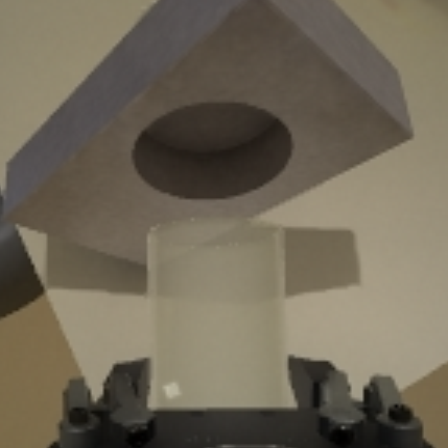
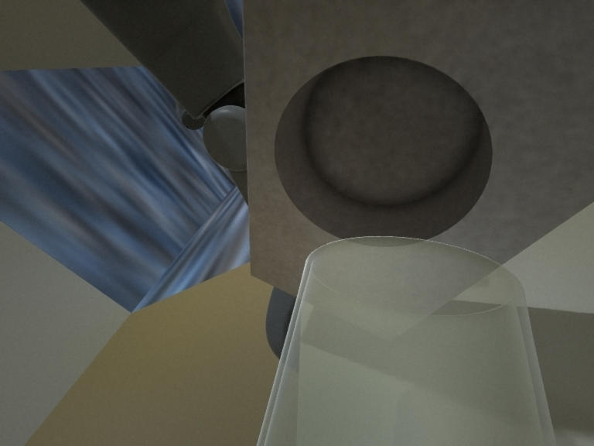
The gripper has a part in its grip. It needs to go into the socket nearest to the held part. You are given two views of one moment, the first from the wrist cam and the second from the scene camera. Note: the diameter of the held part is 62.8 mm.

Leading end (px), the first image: (214, 233)
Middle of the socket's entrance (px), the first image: (212, 158)
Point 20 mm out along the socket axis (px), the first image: (214, 199)
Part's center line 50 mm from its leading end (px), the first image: (217, 340)
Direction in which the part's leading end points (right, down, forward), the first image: [-0.02, -0.99, 0.11]
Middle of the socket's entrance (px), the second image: (363, 176)
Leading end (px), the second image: (396, 284)
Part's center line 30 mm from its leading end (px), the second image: (390, 388)
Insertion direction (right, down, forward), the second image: [0.40, -0.65, 0.64]
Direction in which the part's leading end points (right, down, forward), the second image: [0.26, -0.82, 0.51]
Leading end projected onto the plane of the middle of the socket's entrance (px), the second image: (402, 245)
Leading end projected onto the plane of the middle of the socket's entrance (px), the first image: (212, 199)
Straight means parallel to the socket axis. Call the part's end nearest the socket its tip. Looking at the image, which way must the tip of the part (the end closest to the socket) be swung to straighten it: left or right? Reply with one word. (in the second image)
right
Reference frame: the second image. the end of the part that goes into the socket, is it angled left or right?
left
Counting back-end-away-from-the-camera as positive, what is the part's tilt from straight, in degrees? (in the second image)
13 degrees
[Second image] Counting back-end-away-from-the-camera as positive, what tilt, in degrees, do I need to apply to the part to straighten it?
-13 degrees
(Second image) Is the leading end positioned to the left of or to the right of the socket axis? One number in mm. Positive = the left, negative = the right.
-18.6
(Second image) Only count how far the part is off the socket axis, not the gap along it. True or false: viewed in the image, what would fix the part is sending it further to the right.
False
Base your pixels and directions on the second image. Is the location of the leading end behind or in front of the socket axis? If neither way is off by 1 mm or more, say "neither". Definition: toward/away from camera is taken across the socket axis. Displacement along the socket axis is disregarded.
Behind
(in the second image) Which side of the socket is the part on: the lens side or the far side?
the far side
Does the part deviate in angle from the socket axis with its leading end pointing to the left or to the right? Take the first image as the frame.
Right
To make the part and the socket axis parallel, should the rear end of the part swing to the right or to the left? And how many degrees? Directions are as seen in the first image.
Right, 2°
